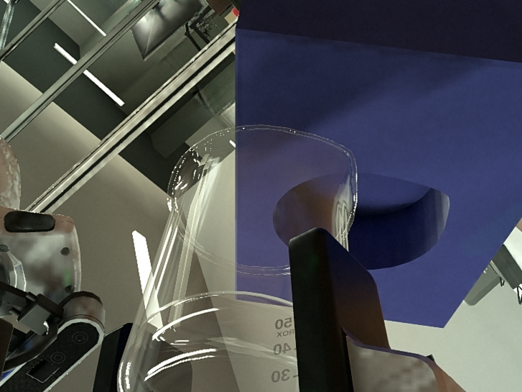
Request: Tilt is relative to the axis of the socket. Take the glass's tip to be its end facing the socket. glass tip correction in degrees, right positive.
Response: 4
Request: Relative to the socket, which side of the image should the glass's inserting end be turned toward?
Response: Right
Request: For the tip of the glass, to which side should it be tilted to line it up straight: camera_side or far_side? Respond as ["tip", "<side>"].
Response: ["tip", "camera_side"]
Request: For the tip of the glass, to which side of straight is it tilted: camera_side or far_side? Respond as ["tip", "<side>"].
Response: ["tip", "far_side"]
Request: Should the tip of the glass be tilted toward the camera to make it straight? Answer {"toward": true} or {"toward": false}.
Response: {"toward": true}
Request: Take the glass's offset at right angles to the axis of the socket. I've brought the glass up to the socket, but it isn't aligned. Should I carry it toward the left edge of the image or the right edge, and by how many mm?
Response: The right edge, 26.4 mm
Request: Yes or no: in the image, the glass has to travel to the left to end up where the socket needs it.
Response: No
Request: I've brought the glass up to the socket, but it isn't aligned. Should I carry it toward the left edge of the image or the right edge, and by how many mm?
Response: The right edge, 26.4 mm
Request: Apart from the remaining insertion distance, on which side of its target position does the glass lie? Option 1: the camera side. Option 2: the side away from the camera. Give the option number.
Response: 1
